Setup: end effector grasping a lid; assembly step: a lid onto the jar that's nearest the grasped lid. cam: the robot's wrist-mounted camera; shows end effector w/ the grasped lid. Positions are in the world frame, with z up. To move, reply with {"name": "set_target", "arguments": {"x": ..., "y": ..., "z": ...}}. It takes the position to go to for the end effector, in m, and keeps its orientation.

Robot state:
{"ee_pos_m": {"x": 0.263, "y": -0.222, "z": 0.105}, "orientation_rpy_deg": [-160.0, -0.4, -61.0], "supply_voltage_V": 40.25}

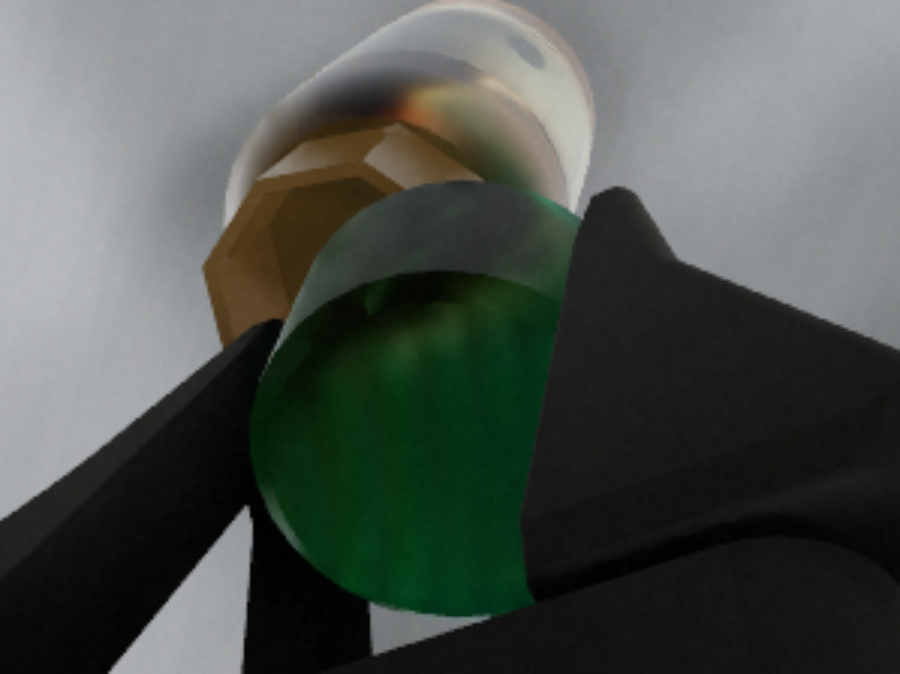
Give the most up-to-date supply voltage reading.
40.25 V
